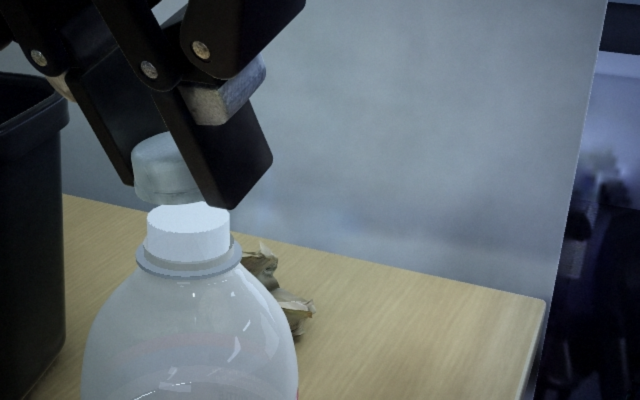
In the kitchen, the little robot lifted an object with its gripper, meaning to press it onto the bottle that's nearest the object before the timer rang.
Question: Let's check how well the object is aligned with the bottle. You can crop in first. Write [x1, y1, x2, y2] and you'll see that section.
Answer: [100, 120, 280, 300]
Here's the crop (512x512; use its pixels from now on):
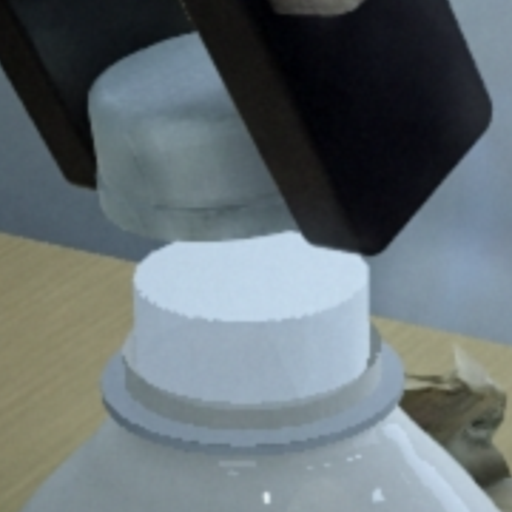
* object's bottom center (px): [251, 180]
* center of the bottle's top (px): [252, 272]
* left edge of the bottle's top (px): [132, 274]
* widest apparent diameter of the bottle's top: 235 px
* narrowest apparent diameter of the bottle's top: 94 px
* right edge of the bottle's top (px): [370, 269]
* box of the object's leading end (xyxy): [102, 124, 399, 243]
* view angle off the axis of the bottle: 66.1°
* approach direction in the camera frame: [-0.05, 0.92, 0.38]
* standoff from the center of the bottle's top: 9 mm
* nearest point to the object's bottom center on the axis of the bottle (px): [250, 187]
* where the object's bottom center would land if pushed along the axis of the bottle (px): [253, 264]
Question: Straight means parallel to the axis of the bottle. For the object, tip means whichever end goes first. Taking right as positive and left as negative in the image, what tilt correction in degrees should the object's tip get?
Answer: -7.8°
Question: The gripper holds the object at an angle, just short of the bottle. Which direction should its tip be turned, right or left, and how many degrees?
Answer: Left, 7.8 degrees
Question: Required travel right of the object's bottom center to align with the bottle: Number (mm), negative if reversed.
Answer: 0
